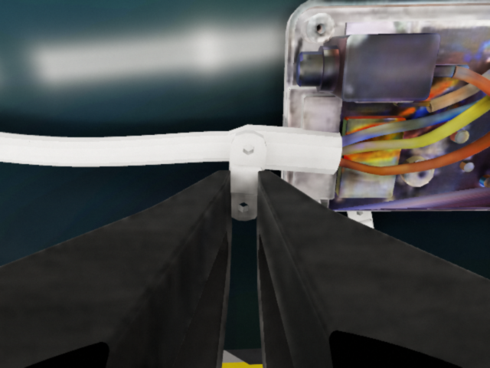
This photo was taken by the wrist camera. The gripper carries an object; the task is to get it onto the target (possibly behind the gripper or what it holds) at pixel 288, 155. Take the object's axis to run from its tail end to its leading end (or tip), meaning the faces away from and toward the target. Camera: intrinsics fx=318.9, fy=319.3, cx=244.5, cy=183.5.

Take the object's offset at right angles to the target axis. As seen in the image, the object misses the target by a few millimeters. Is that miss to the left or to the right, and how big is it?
To the left, 11.0 mm
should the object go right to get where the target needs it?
yes
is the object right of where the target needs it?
no
